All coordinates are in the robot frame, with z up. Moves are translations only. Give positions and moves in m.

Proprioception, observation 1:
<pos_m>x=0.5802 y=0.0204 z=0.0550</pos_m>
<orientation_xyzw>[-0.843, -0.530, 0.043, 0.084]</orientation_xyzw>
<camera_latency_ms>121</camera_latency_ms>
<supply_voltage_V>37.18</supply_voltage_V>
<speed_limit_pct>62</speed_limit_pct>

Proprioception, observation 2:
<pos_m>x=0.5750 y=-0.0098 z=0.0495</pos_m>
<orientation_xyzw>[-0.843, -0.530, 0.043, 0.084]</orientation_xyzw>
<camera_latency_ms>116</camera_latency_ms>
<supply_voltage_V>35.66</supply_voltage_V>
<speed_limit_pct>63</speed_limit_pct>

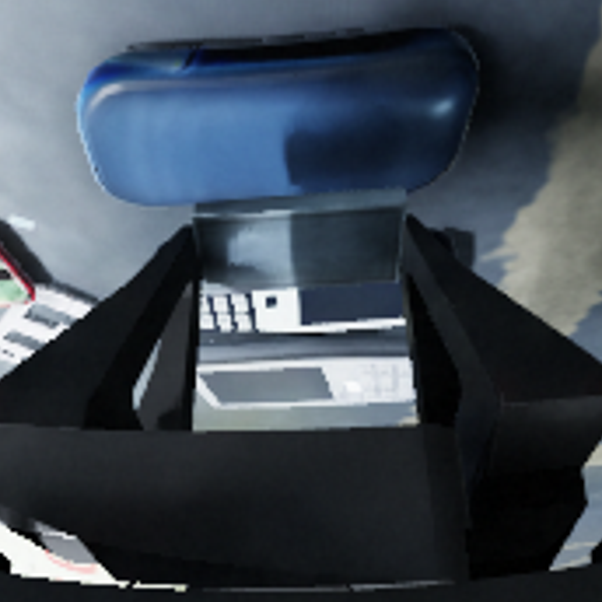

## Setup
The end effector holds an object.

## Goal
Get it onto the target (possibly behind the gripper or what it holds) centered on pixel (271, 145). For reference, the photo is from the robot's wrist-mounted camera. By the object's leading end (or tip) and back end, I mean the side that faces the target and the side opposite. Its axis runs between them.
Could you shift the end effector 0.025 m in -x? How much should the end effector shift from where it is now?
x=-0.0250 y=0.0000 z=0.0000
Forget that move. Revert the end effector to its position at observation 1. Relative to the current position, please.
x=0.0052 y=0.0302 z=0.0055
